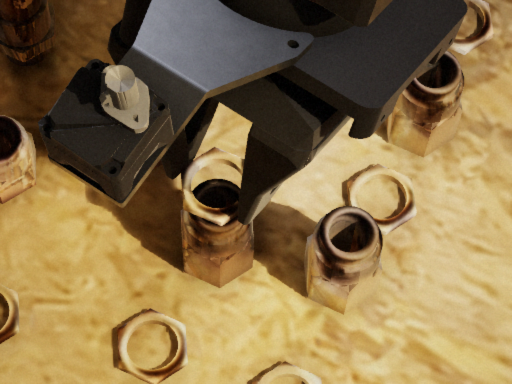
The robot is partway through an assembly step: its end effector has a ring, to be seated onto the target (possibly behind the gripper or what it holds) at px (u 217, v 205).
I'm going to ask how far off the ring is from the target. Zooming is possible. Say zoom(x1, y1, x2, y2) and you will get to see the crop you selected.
zoom(160, 110, 290, 240)
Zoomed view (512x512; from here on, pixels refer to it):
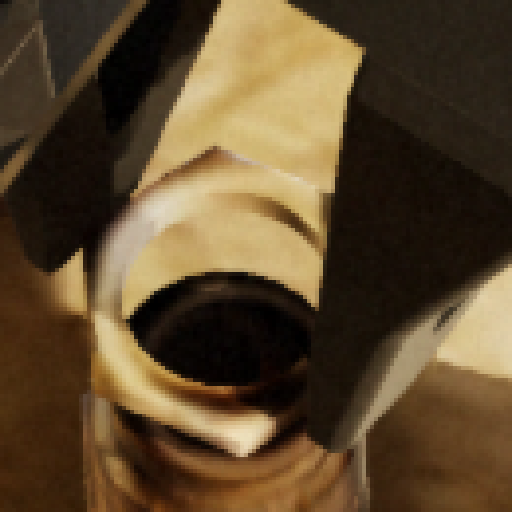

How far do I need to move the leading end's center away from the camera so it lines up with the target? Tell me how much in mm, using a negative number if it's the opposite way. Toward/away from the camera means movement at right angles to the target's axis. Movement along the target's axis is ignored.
-4
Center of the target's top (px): (226, 376)
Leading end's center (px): (228, 307)
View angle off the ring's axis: 24°
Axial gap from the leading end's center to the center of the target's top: 7 mm
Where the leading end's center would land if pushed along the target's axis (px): (228, 337)
